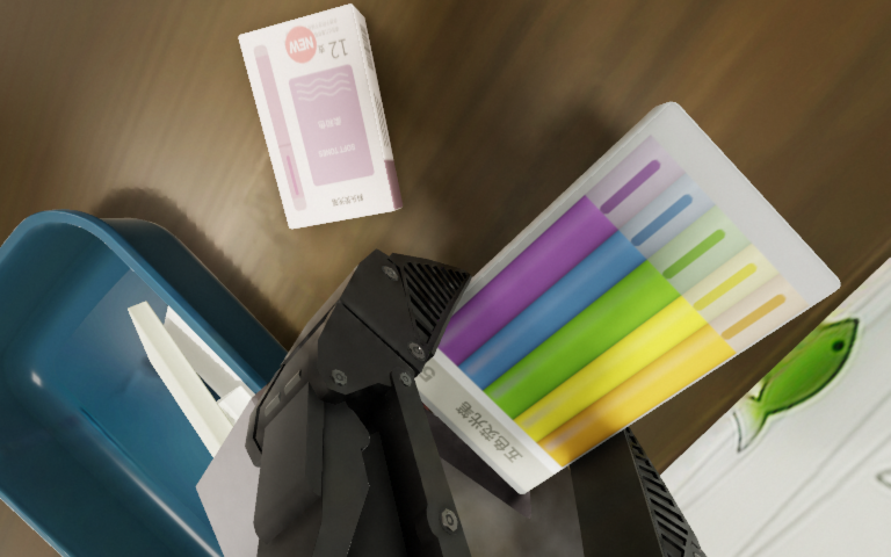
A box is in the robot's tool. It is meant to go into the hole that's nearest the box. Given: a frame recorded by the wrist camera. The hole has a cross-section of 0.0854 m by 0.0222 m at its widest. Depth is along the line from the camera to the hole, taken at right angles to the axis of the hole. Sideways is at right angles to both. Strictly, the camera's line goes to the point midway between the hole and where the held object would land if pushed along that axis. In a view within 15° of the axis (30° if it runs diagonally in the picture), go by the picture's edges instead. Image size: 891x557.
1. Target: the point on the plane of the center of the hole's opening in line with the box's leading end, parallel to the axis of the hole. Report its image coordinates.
(443, 437)

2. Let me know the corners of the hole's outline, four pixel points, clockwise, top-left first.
(377, 374), (529, 482), (531, 521), (360, 400)

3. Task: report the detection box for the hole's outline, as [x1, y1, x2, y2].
[360, 374, 531, 521]

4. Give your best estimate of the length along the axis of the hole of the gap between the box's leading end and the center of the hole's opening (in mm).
9.3 mm

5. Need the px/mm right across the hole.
2.4

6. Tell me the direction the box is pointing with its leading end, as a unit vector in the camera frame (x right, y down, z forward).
[-0.68, 0.65, 0.33]

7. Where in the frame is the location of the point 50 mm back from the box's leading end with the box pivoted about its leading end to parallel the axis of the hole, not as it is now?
(529, 336)

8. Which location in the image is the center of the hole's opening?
(450, 444)

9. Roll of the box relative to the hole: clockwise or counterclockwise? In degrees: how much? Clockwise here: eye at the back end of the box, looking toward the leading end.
0°

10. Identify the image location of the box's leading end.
(455, 422)

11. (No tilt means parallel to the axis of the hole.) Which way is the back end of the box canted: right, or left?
It's canted right.
